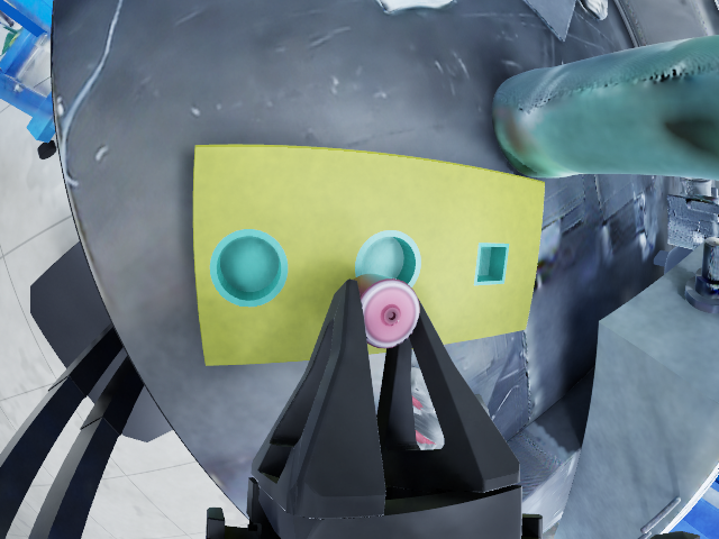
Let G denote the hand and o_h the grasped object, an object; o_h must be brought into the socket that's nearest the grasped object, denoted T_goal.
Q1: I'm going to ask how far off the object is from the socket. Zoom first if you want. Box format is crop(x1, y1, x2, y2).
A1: crop(260, 190, 450, 380)
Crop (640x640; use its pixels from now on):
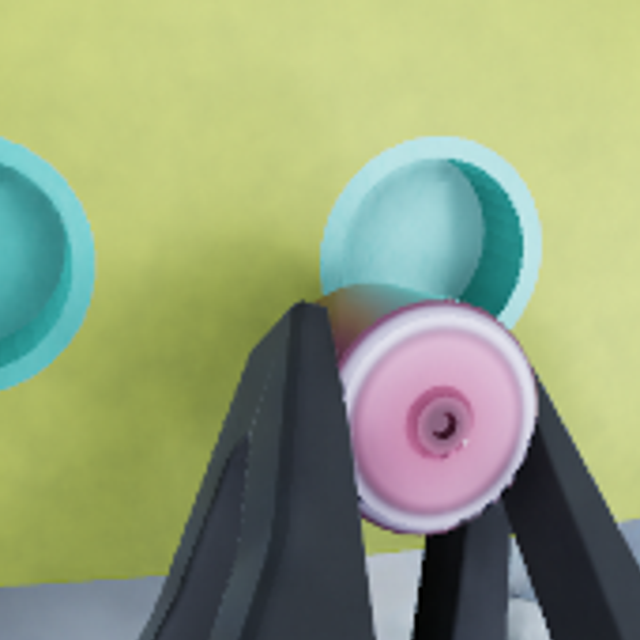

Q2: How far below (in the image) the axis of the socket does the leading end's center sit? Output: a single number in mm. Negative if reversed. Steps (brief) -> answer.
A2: Leading end at (368, 387), socket at (435, 257)
Gap along the axis ≈ 11.9 mm
Pushed straight in, it lands at (337, 359)
Its miss has a component of 93.3 px down in the image
Scale that way ≈ 7.36 px/mm
Offset = 93.3 / 7.36 = 12.7 mm
So: 12.7

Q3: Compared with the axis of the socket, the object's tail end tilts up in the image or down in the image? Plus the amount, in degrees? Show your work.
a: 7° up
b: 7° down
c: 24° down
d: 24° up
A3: Leading end at (368, 387)
20 mm back along its center line: (439, 423)
If it were straight, that would be at (432, 447)
The difference has a component of 22.4 px up in the image
At about 8.9 px/mm, that's 22.4 / 8.9 = 2.5 mm
Its tail end leans asin(2.5 / 20) = 7° that way, so its leading end points down in the image
So: a
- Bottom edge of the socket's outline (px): (433, 353)
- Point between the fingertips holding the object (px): (393, 352)
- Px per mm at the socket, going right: 6.9
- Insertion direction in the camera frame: [-0.31, -0.21, 0.93]
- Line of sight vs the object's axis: 25°
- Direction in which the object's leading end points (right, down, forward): [-0.34, -0.09, 0.93]
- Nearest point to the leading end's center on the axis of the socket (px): (473, 277)
